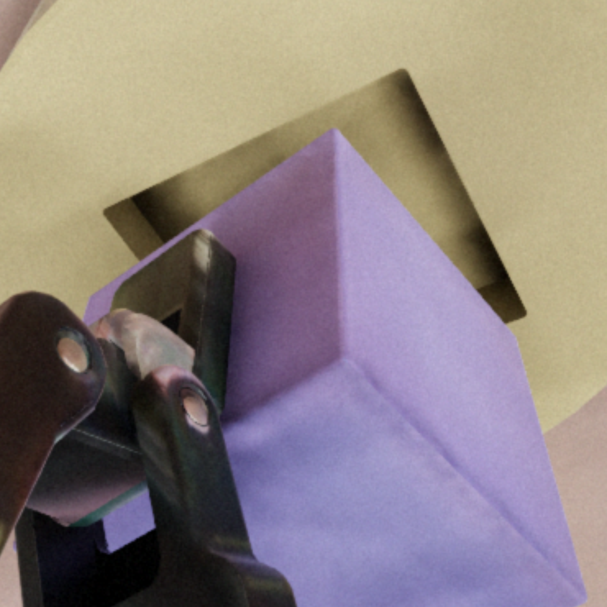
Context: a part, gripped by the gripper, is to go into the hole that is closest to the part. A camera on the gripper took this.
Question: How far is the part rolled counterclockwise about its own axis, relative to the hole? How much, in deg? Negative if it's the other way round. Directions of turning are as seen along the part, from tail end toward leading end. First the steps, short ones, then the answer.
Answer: Across its leading end, its midline runs from [189, 385] to [432, 237]
Matched to the hole, that would run from [172, 367] to [447, 258]
So it's rolled about 11° counterclockwise
Answer: 11
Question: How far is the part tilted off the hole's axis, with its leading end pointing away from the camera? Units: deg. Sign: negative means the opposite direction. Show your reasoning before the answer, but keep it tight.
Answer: If it were straight, the part would be seen about 40° from end-on
It's seen about 39° from end-on
Its tail end leans 40 - 39 = 1° towards the camera, so its leading end points away from the camera
Answer: 1
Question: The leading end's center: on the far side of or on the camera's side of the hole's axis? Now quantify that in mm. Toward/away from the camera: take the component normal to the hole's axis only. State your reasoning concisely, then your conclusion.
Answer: Leading end at [302, 316], hole at [321, 264]
Gap along the axis ≈ 13.0 mm
Pushed straight in, it lands at [302, 276]
Its miss has a component of 11.1 px away from the camera
Scale that way ≈ 3.82 px/mm
Offset = 11.1 / 3.82 = 2.9 mm
Answer: 2.9 mm to the far side
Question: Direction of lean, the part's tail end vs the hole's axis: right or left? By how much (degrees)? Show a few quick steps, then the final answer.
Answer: Leading end at [302, 316]
50 mm back along its center line: [301, 518]
If it were straight, that would be at [305, 522]
The difference has a component of 3.6 px left
At about 6.43 px/mm, that's 3.6 / 6.43 = 0.6 mm
Its tail end leans asin(0.6 / 50) = 1° that way, so its leading end points right
Answer: 1° left
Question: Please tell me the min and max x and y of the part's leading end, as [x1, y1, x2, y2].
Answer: [87, 123, 517, 463]
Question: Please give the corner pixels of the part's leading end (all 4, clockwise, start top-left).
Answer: [87, 296], [334, 123], [517, 336], [278, 463]
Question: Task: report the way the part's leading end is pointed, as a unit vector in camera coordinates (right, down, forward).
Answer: [0.05, -0.58, 0.81]
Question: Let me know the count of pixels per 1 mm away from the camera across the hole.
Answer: 3.9
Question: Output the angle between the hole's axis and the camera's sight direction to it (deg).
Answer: 37
